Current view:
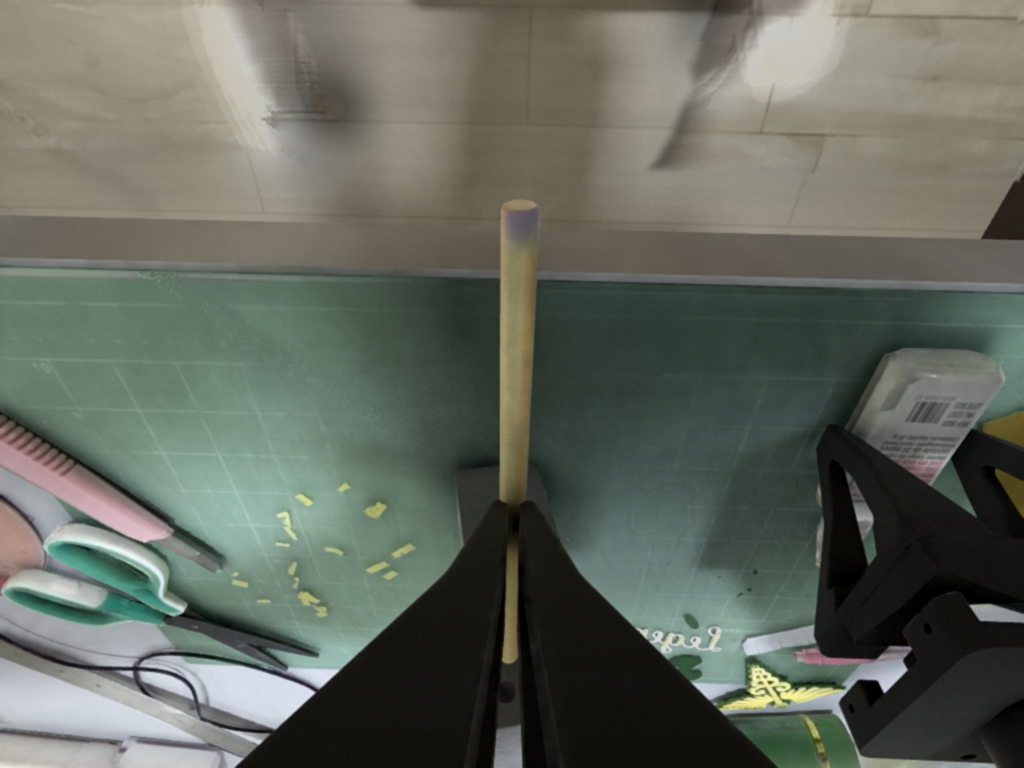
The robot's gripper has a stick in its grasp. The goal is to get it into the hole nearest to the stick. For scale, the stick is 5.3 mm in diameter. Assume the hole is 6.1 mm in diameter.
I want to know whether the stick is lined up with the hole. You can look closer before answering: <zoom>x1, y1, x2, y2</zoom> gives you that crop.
<zoom>450, 620, 580, 750</zoom>
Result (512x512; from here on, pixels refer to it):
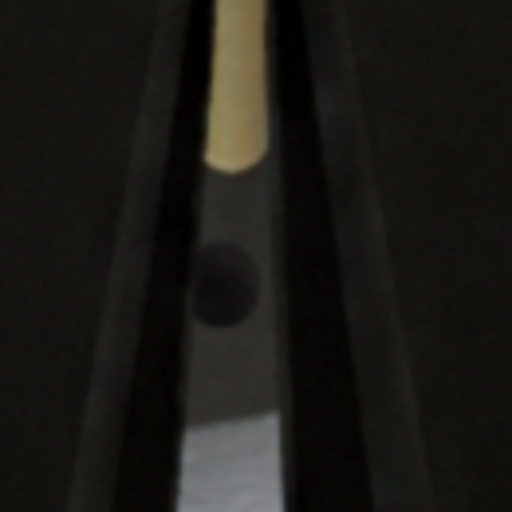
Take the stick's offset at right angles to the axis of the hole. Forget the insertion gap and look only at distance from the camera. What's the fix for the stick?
Move it toward the camera.
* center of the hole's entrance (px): (220,284)
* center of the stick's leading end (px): (231,136)
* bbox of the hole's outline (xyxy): [180, 241, 261, 328]
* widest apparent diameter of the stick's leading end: 77 px
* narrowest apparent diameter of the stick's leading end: 74 px
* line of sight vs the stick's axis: 25.5°
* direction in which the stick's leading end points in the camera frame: [-0.02, 0.79, 0.61]
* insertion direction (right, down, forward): [-0.01, 0.79, 0.61]
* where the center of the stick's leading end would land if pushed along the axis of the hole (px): (229,257)
